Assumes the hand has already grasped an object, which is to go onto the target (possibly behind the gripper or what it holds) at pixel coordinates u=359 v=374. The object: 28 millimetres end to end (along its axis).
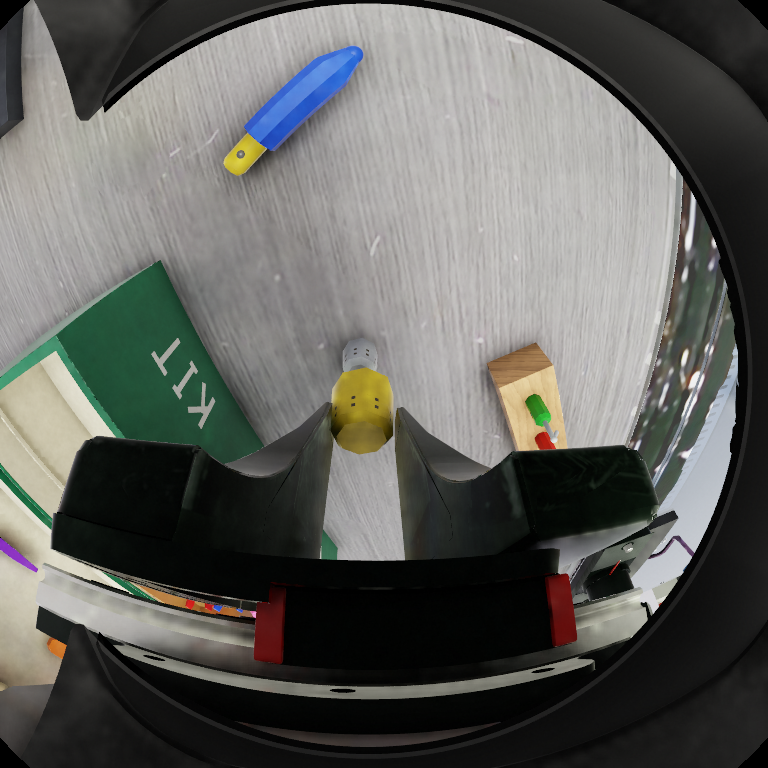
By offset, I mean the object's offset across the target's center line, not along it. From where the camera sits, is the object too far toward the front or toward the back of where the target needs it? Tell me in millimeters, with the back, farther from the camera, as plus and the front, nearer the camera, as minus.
-4.2 mm
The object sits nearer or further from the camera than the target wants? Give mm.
Nearer, 4.2 mm.
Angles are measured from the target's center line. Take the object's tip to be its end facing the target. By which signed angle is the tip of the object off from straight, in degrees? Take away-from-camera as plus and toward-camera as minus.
-4°
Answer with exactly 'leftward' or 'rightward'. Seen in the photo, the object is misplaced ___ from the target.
rightward
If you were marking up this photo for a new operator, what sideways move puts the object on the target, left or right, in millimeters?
Left, 1.9 mm
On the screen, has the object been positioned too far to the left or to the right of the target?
It has been positioned too far to the right.
